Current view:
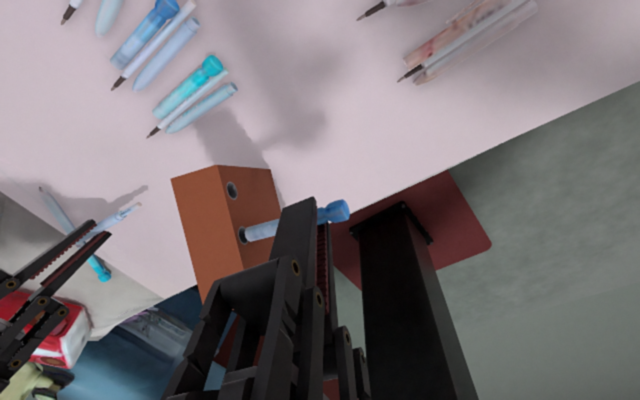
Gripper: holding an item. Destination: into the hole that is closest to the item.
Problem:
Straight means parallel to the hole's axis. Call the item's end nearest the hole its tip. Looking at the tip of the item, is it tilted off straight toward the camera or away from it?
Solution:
Away
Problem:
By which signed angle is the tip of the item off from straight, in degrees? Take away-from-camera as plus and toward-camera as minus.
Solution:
+8°
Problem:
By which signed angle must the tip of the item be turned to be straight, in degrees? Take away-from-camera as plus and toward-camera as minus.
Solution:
-8°
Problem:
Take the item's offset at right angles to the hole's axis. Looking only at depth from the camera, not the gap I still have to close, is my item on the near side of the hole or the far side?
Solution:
It's on the near side.
